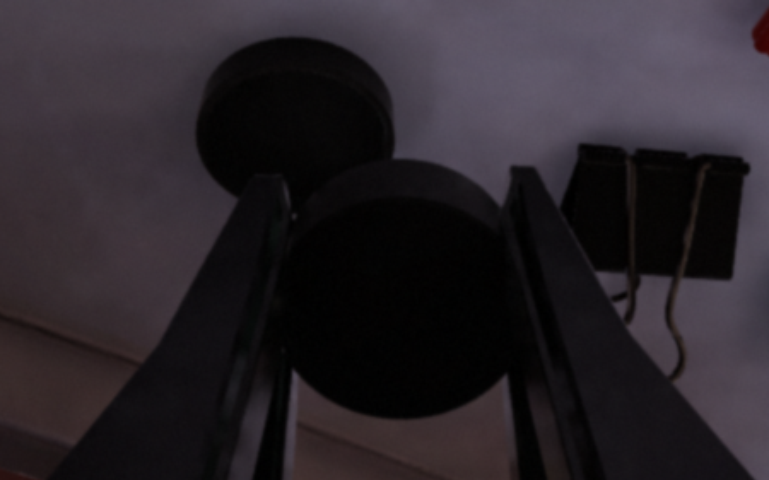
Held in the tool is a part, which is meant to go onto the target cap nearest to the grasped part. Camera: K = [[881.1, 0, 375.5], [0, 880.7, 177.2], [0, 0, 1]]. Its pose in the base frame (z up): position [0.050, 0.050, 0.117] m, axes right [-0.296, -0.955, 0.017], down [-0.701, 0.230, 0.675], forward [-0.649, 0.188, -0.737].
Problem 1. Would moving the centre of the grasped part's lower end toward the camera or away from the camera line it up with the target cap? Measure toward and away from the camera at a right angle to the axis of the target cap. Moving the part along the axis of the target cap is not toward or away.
away
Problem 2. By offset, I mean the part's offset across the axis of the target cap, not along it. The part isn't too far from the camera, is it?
No, it isn't.
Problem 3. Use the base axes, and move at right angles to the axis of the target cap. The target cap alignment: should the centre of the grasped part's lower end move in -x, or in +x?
+x
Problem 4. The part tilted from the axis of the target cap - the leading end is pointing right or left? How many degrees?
3° right
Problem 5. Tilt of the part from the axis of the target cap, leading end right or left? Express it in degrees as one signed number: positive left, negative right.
-3
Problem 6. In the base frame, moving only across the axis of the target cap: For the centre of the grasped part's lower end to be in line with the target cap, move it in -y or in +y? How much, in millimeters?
15.1 mm +y
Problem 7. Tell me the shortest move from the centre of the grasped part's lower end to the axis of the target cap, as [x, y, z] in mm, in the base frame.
[3.7, 15.1, 0.0]
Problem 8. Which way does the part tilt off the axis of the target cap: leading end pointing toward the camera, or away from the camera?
away
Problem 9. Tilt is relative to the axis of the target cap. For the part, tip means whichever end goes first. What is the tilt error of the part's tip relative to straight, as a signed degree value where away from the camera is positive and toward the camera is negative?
+20°
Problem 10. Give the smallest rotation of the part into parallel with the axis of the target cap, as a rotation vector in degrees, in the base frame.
[-4, -20, 0]
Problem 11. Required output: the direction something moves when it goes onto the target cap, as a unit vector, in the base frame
[0.00, 0.00, -1.00]
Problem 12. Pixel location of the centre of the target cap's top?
(295, 145)
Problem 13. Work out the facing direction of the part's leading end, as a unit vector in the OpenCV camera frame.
[0.02, -0.38, 0.92]
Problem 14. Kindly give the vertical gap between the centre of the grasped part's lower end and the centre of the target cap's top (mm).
26.3
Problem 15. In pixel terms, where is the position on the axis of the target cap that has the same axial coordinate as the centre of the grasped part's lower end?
(285, 271)
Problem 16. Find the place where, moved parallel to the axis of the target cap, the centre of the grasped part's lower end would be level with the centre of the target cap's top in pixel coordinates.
(394, 139)
